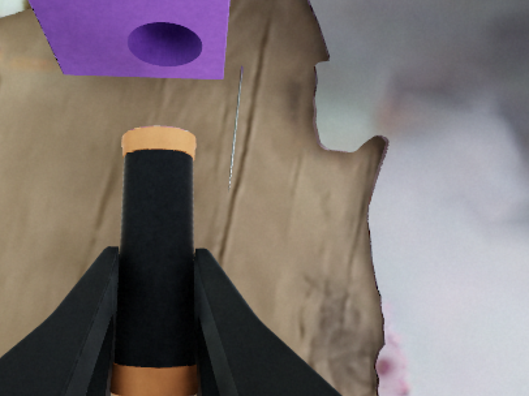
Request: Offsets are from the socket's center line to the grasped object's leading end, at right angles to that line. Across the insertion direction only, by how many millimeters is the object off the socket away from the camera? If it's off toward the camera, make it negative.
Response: +10 mm
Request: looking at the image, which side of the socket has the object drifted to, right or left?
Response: right
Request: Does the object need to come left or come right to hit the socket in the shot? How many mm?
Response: Left, 1 mm
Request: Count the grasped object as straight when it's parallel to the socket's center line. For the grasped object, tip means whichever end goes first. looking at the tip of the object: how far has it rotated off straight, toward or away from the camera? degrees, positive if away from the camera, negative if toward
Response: -6°
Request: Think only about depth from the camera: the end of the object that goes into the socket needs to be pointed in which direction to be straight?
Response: Away from the camera
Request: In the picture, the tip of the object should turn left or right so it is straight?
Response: right
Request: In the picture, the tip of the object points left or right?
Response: left
